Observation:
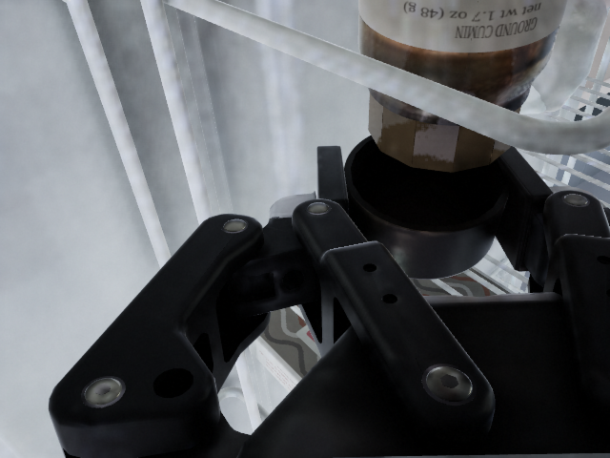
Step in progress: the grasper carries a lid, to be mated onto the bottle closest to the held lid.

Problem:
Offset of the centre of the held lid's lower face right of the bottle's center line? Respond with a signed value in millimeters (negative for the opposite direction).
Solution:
-2.1
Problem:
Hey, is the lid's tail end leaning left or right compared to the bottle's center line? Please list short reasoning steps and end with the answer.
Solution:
Leading end at (425, 172)
10 mm back along its center line: (420, 200)
If it were straight, that would be at (422, 200)
The difference has a component of 1.3 px left
At about 3.63 px/mm, that's 1.3 / 3.63 = 0.4 mm
Its tail end leans asin(0.4 / 10) = 2° that way, so its leading end points right
Answer: Left
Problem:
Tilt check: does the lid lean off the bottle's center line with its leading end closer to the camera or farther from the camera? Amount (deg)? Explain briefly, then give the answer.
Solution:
Leading end at (425, 172)
10 mm back along its center line: (420, 200)
If it were straight, that would be at (422, 200)
The difference has a component of 0.7 px farther from the camera
At about 2.33 px/mm, that's 0.7 / 2.33 = 0.3 mm
Its tail end leans asin(0.3 / 10) = 2° that way, so its leading end points closer to the camera
Answer: Closer, 2°
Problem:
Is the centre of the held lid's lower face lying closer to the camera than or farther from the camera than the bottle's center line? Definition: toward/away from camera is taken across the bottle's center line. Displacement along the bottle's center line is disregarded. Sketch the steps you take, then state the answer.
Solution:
Leading end at (425, 172), bottle at (439, 128)
Gap along the axis ≈ 6.5 mm
Pushed straight on, it lands at (428, 153)
Its miss has a component of 25.5 px closer to the camera
Scale that way ≈ 2.16 px/mm
Offset = 25.5 / 2.16 = 11.8 mm
Answer: Closer
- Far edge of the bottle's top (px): (444, 92)
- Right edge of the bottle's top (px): (513, 135)
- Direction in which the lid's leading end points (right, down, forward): [-0.02, -0.69, -0.72]
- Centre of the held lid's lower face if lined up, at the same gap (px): (436, 148)
